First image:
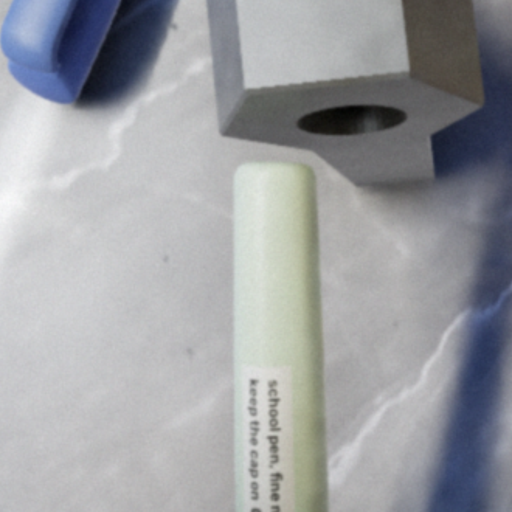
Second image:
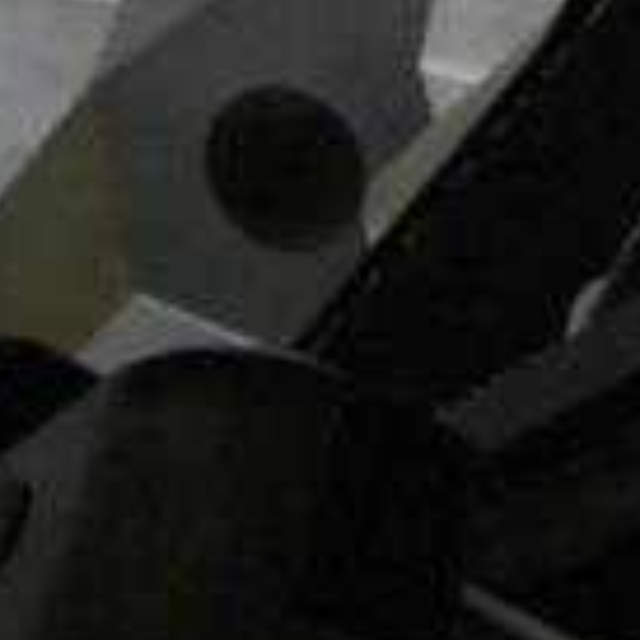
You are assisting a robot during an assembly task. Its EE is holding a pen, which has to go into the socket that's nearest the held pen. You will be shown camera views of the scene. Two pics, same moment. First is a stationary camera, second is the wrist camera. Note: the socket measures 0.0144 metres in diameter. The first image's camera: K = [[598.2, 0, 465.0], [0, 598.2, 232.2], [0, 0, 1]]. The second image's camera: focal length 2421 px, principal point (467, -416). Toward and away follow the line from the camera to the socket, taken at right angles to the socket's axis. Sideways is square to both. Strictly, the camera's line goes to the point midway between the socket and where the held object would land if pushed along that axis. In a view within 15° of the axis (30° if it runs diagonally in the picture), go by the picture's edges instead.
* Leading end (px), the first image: (275, 161)
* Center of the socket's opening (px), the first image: (352, 121)
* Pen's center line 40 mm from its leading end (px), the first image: (282, 471)
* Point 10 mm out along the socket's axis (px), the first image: (361, 196)
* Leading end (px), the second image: (404, 233)
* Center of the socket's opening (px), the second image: (286, 168)
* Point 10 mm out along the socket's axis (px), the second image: (337, 118)
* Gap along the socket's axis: 5 mm
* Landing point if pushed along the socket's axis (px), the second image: (377, 257)
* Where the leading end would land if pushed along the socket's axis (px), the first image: (271, 121)

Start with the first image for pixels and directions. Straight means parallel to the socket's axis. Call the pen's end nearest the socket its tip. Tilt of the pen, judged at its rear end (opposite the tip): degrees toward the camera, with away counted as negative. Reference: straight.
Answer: -10°

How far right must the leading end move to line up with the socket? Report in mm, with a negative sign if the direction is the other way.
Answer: 10

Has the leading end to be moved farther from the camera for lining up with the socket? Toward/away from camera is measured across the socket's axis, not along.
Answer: Yes

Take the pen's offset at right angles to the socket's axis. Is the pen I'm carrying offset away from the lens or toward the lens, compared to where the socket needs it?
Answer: It's offset toward the lens.

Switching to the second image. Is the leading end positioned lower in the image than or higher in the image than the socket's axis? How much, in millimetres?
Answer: Lower, 10 mm

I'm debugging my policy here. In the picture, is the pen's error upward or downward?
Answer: Downward
